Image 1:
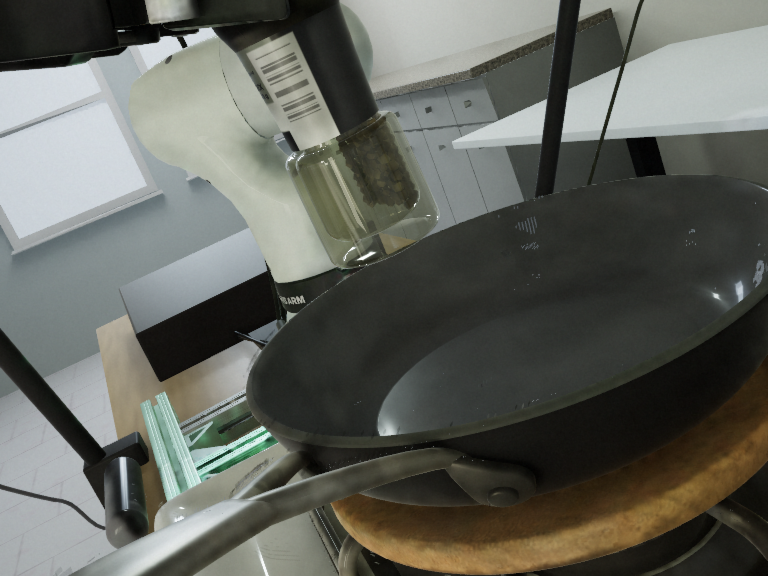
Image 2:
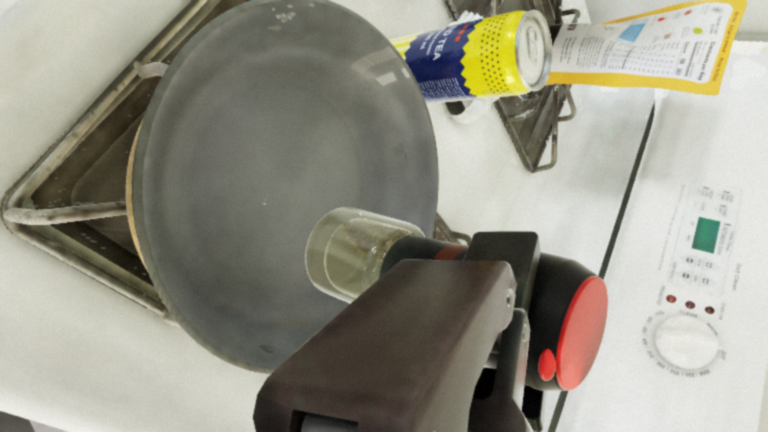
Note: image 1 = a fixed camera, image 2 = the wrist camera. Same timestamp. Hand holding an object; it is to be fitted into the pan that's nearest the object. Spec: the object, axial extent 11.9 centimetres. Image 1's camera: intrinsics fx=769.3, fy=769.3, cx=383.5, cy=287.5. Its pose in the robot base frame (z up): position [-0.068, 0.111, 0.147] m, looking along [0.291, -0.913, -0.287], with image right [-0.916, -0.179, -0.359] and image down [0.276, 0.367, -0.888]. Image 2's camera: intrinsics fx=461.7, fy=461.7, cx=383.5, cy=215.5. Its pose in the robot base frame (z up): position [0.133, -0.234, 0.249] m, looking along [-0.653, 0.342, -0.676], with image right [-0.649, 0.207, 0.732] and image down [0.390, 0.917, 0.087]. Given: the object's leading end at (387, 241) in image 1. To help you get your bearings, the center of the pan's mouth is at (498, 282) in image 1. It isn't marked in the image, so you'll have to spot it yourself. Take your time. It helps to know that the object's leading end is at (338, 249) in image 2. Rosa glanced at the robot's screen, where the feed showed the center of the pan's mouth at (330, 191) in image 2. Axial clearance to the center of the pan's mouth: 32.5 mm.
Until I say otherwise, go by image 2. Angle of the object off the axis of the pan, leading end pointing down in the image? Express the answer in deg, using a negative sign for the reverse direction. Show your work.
Leading end at (338, 249)
50 mm back along its center line: (416, 276)
If it were straight, that would be at (418, 265)
The difference has a component of 10.9 px down in the image
At about 2.42 px/mm, that's 10.9 / 2.42 = 4.5 mm
Its rear end leans asin(4.5 / 50) = 5° that way, so its leading end points up in the image
Answer: -5
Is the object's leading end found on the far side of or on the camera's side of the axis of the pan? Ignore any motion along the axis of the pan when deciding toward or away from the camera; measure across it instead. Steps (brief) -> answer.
Image 2: leading end at (338, 249), pan at (330, 191)
Image 1: leading end at (387, 241), pan at (498, 282)
Let g be the gap along the axis, d the offset away from image 2's camera, and s the offset downward in image 2
s ≈ 29.1 mm
In image 2 it looks 5.8 mm out along the axis: 0.65 g + 0.76 d - 0.06 s = 5.8
In image 1 it looks 26.8 mm out along the axis: 0.94 g - 0.2 d - 0.26 s = 26.8
Solving: g = 32.7 mm, d = -18.1 mm
Answer: Camera's side
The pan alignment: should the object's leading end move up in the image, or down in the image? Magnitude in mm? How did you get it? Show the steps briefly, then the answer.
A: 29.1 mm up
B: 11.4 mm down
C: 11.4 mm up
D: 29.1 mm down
Leading end at (338, 249), pan at (330, 191)
Gap along the axis ≈ 32.5 mm
Pushed straight in, it lands at (297, 240)
Its miss has a component of 52.9 px down in the image
Scale that way ≈ 1.82 px/mm
Offset = 52.9 / 1.82 = 29.1 mm
Answer: A
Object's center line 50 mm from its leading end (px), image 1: (326, 112)
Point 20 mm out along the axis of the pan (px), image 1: (480, 234)
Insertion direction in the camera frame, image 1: [0.36, 0.89, 0.29]
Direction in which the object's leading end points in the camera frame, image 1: [0.41, 0.84, 0.35]
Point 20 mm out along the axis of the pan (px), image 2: (354, 193)
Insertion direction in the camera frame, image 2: [-0.73, -0.09, 0.68]
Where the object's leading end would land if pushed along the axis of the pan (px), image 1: (418, 320)
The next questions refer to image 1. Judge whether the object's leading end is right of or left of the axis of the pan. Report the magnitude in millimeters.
Left, 32.7 mm
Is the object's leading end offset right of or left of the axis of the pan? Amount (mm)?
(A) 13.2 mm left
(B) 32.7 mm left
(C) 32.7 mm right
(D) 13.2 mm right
B
